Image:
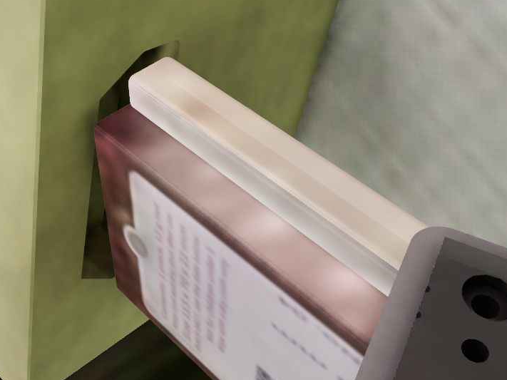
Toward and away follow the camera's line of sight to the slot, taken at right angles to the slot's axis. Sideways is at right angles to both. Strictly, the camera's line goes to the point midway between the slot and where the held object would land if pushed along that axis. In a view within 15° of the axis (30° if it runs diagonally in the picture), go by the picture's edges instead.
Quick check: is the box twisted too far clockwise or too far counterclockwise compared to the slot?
counterclockwise
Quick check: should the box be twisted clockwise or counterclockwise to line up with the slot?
clockwise
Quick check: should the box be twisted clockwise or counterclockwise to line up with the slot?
clockwise
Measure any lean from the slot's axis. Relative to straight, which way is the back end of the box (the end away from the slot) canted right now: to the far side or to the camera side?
Camera side
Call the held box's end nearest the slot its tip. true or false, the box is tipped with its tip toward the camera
false
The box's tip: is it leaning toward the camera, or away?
away
